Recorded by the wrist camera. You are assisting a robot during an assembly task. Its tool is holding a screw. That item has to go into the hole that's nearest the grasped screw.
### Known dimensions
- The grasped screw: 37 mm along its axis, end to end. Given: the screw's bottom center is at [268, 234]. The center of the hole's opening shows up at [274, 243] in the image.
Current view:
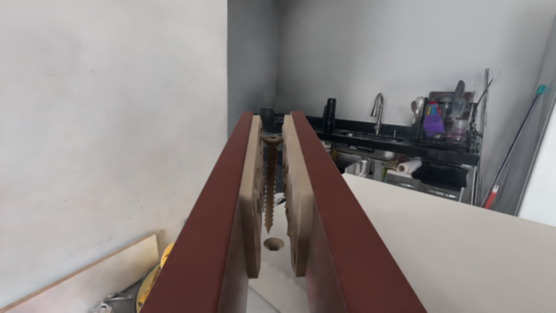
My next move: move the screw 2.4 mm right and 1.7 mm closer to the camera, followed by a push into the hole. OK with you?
Not yet. Swing the screw's top 5.5 degrees farther from the camera, pivoting on its bottom. Then make that move, and slide it straight in.
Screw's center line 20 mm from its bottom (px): [270, 185]
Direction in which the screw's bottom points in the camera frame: [-0.06, 0.94, 0.33]
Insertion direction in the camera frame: [-0.05, 0.97, 0.24]
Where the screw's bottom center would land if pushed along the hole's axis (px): [267, 240]
